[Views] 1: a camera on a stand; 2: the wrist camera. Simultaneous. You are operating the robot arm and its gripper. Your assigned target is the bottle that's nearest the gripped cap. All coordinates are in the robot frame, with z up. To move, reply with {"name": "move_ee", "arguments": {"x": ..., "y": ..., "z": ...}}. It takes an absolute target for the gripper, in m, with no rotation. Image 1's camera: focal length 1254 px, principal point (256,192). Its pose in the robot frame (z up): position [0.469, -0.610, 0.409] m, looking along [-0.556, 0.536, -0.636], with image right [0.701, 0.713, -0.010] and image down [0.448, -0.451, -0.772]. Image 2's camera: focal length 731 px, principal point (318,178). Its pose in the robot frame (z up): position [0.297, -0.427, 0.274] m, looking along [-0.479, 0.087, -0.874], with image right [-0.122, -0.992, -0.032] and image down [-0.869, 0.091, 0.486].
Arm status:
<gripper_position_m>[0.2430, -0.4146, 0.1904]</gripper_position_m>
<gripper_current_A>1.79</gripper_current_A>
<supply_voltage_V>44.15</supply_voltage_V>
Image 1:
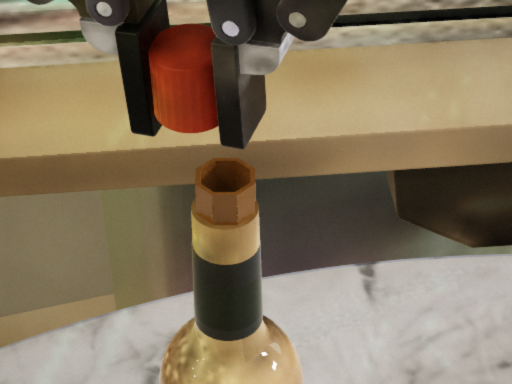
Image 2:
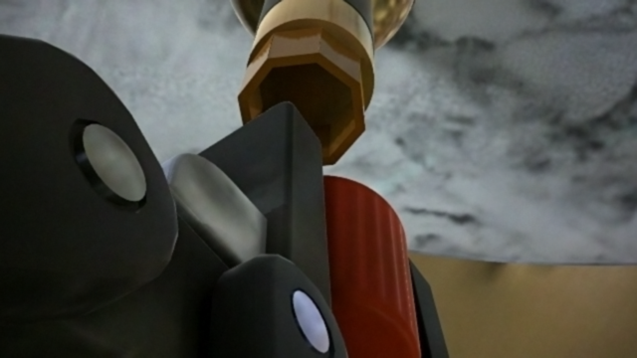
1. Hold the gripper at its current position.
{"name": "move_ee", "arguments": {"x": 0.2430, "y": -0.4146, "z": 0.1904}}

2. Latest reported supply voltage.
44.15 V
